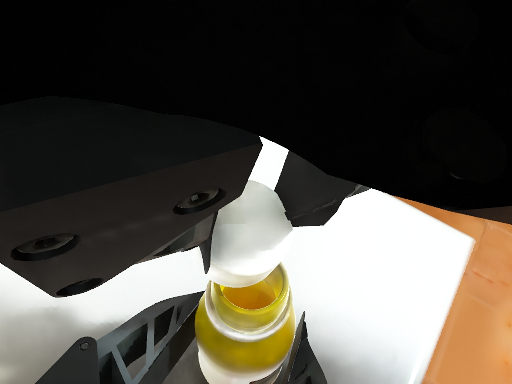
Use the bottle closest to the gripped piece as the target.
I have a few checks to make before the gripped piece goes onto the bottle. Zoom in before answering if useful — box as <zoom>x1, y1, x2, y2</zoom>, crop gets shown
<zoom>130, 160, 300, 330</zoom>
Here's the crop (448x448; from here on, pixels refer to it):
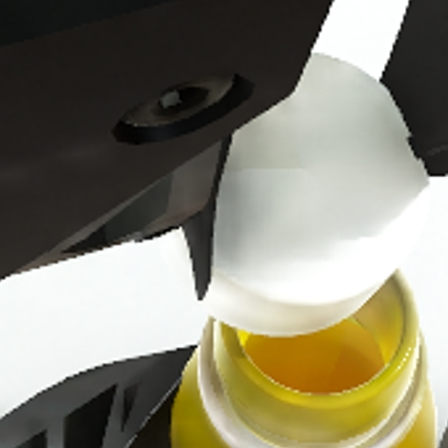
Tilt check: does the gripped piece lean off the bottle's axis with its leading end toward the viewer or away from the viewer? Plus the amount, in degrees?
14° away
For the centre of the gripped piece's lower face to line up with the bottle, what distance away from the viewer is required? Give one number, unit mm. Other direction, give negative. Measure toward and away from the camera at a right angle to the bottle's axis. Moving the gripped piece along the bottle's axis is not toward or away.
-8.2
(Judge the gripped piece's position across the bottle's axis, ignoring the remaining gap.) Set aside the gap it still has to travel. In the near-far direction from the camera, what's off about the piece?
It's too far from the camera.
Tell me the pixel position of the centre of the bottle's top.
(313, 307)
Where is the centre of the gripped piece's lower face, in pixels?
(278, 212)
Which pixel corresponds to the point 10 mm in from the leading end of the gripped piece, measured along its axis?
(291, 186)
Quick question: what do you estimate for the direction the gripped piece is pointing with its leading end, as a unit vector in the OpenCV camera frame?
[-0.20, 0.42, 0.89]
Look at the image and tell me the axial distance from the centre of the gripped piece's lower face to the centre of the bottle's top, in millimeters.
8.9
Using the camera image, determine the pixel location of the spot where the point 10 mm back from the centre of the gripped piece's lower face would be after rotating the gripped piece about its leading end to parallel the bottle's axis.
(281, 167)
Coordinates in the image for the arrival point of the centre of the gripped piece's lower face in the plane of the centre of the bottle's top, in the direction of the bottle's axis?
(276, 248)
